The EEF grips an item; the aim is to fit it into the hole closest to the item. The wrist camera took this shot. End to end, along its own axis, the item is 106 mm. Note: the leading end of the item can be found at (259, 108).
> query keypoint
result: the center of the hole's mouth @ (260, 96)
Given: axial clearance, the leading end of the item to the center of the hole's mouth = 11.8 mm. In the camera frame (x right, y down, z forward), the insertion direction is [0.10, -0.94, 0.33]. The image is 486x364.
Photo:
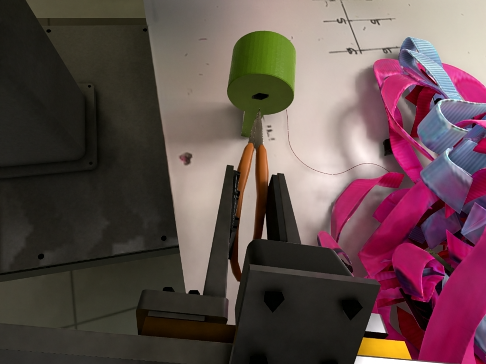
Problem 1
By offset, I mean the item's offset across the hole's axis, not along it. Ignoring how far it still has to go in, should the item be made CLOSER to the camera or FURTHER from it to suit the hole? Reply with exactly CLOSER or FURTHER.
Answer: FURTHER

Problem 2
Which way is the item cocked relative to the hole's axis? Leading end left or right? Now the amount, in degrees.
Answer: 0°

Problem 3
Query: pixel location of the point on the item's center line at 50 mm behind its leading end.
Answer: (251, 181)

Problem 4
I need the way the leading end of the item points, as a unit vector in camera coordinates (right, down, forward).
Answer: [0.11, -0.94, 0.32]

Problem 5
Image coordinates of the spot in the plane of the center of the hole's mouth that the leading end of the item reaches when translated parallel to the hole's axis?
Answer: (260, 93)
